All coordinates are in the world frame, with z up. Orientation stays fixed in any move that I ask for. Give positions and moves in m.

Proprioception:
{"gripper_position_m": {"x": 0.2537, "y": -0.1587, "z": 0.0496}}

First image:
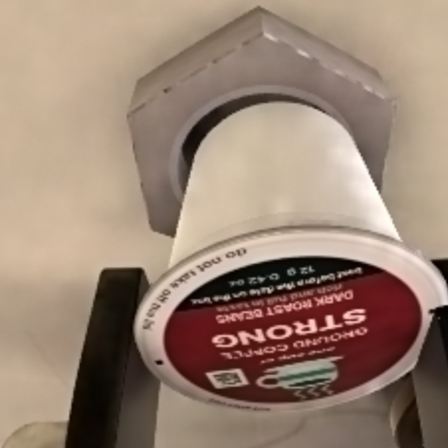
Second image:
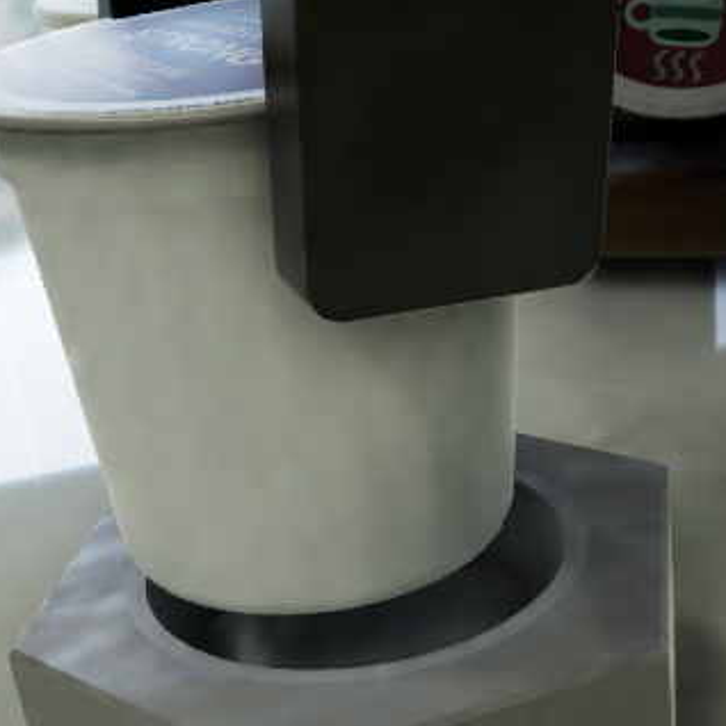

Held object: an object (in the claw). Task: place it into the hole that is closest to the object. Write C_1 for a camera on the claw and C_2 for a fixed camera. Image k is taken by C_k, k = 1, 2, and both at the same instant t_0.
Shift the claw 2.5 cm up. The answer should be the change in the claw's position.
{"x": 0.0000, "y": 0.0000, "z": 0.0250}

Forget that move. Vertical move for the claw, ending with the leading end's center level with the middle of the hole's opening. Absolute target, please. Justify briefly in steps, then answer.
Now at {"x": 0.2537, "y": -0.1587, "z": 0.0496}
Move by {"x": 0.0000, "y": 0.0000, "z": -0.0033}
x: 0.2537 + 0.0000 = 0.2537
y: -0.1587 + 0.0000 = -0.1587
z: 0.0496 - 0.0033 = 0.0463
Answer: {"x": 0.2537, "y": -0.1587, "z": 0.0463}
